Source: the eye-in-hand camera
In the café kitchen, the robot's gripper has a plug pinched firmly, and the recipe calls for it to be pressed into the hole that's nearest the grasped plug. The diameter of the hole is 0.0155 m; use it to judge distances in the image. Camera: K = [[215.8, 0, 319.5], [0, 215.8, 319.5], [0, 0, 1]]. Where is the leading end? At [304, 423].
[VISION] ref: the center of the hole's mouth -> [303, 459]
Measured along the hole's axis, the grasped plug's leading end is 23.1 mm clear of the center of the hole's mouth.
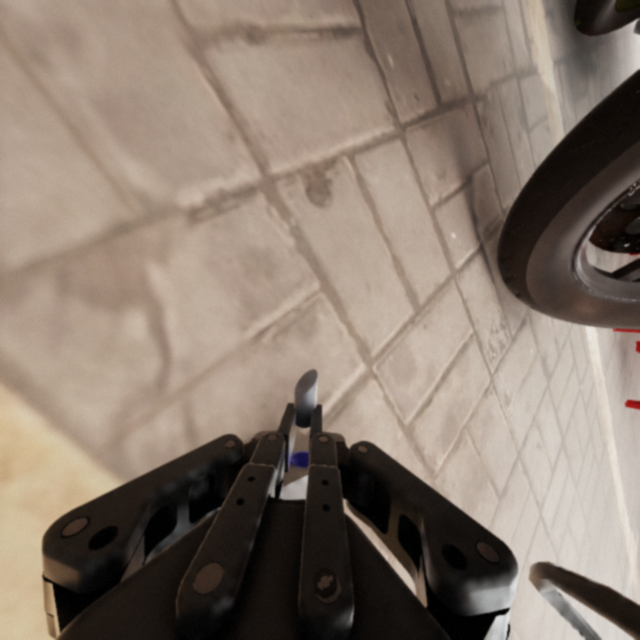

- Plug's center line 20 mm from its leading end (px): [305, 395]
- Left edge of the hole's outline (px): [291, 459]
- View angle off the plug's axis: 55°
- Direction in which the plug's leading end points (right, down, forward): [-0.05, 0.99, 0.16]
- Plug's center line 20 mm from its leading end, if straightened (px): [305, 393]
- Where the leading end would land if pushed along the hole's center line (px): [302, 457]

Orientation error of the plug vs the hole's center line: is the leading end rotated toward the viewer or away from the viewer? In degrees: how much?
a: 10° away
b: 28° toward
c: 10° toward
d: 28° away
a
